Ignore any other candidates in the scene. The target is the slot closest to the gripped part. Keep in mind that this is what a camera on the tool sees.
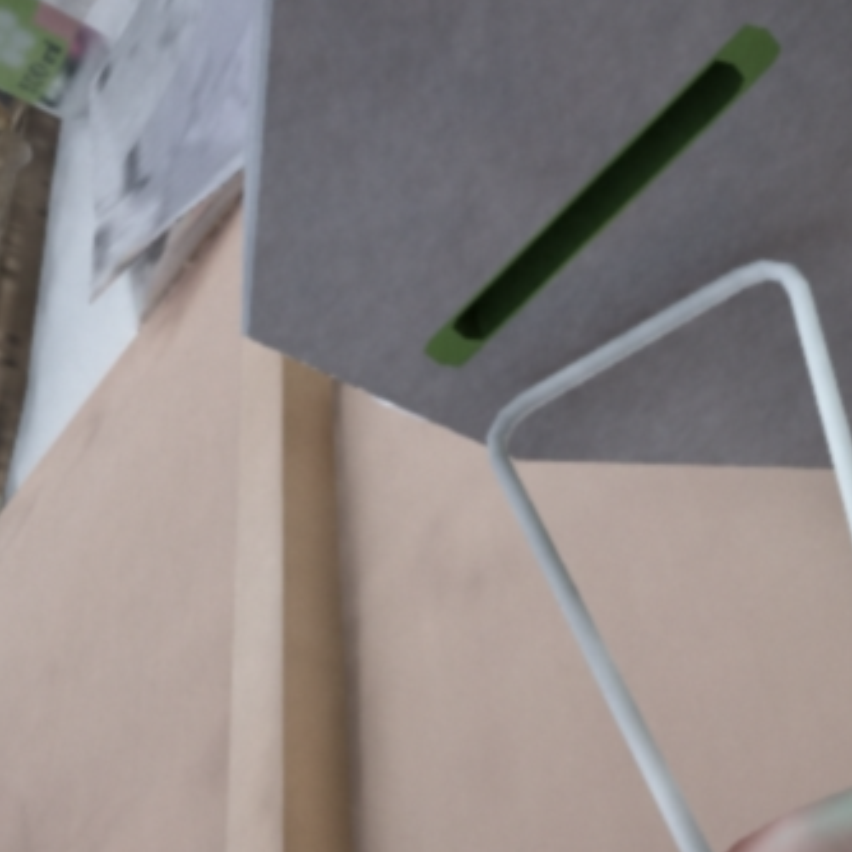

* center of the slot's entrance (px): [591, 210]
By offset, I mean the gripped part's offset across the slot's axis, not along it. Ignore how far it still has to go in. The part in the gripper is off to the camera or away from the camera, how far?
Away from the camera, 13 mm.
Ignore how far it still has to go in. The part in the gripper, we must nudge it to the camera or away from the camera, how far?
To the camera, 13 mm.
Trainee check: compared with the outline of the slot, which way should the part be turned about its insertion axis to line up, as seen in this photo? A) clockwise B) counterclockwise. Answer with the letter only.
B
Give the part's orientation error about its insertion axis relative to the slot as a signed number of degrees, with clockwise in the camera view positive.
17°
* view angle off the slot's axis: 39 degrees
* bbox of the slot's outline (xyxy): [446, 54, 751, 345]
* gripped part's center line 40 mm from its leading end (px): [769, 713]
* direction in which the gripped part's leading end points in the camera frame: [-0.22, -0.63, 0.74]
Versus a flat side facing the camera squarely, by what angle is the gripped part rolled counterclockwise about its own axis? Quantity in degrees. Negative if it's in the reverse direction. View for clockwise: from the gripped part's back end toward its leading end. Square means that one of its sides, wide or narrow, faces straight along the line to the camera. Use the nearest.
13
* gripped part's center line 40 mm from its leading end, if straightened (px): [770, 717]
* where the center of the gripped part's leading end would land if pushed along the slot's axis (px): [623, 313]
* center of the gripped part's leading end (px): [630, 332]
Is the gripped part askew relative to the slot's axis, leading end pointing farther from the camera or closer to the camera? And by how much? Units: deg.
farther, 1 degree
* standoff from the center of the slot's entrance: 3 mm
